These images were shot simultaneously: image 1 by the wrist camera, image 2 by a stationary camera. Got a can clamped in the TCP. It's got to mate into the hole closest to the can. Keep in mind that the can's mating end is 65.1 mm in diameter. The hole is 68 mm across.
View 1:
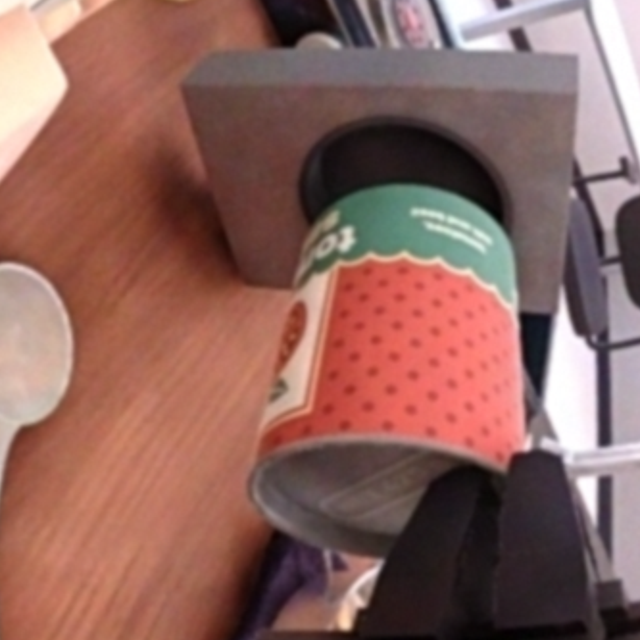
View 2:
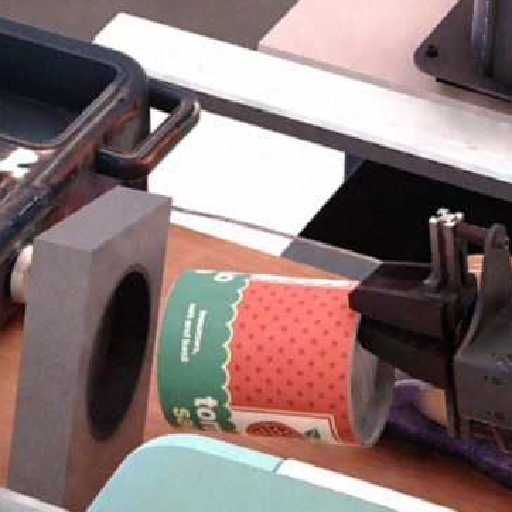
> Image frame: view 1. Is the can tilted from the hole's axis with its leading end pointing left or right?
left
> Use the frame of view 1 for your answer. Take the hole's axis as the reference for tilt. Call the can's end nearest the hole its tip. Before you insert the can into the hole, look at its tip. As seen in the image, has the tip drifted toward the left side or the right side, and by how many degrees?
The left side, 7 degrees
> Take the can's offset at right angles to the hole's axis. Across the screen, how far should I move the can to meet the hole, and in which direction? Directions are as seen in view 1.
7.1 mm to the left
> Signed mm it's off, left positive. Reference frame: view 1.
-7.1 mm
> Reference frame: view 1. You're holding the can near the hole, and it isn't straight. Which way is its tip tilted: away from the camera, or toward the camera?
away
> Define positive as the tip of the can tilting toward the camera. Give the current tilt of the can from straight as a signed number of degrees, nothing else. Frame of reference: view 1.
-3
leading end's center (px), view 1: [408, 267]
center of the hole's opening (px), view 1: [402, 209]
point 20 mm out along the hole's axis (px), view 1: [389, 249]
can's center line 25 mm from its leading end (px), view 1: [402, 329]
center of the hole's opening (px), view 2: [119, 352]
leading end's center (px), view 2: [182, 348]
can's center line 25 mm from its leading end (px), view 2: [240, 353]
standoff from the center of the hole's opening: 26.1 mm
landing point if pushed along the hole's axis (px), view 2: [122, 335]
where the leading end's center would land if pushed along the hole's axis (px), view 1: [423, 213]
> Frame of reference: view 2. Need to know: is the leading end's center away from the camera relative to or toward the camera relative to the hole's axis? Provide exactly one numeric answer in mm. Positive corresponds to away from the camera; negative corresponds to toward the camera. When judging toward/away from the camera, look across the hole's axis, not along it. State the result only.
-1.2
